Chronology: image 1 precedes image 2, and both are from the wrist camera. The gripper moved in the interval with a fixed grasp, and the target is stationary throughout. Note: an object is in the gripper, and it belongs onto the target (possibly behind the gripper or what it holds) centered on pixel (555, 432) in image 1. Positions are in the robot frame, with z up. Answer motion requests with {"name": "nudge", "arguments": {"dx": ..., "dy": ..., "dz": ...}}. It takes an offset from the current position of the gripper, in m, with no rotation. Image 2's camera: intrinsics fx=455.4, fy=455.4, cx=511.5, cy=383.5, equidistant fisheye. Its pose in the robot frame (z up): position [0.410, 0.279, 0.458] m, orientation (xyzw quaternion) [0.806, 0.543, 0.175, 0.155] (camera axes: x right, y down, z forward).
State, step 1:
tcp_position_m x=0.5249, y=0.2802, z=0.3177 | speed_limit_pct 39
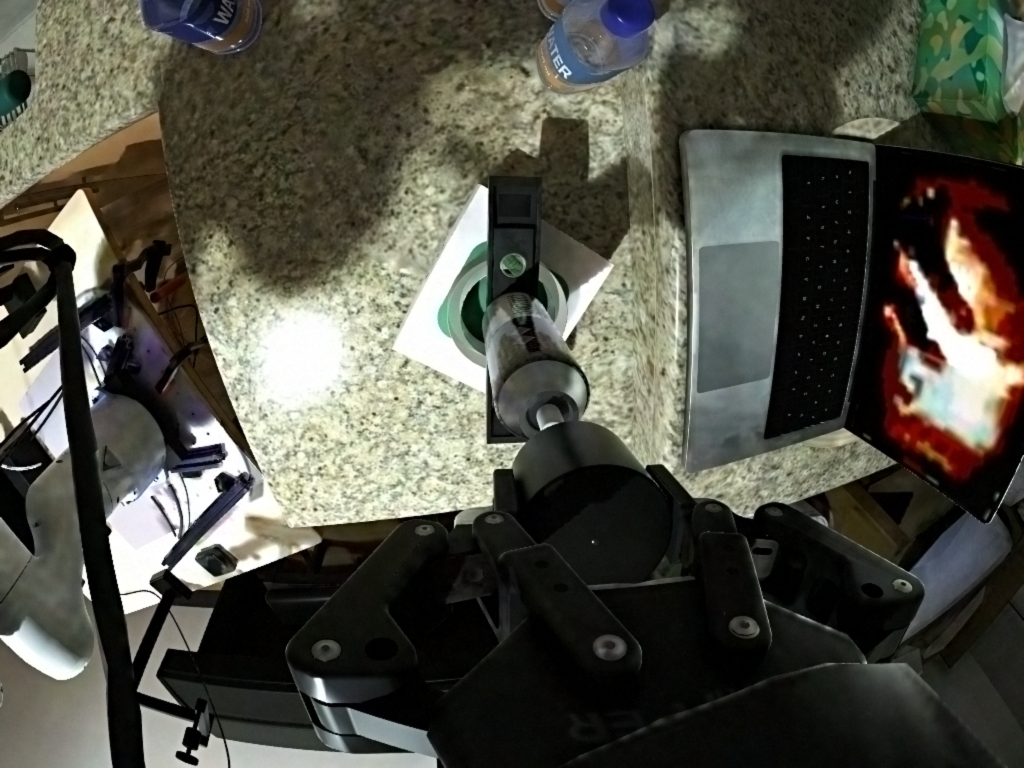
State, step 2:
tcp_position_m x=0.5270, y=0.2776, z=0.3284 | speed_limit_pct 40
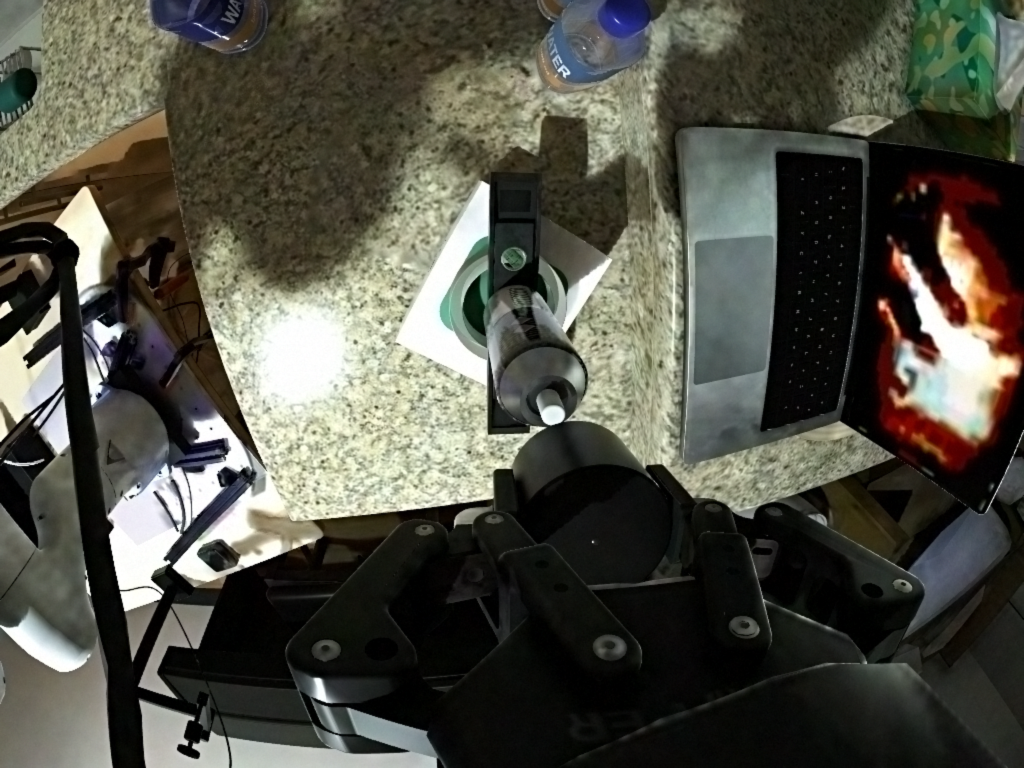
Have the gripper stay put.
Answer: {"name": "nudge", "arguments": {"dx": 0.0000, "dy": 0.0000, "dz": 0.0000}}

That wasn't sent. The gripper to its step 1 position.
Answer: {"name": "nudge", "arguments": {"dx": -0.0021, "dy": 0.0026, "dz": -0.0107}}
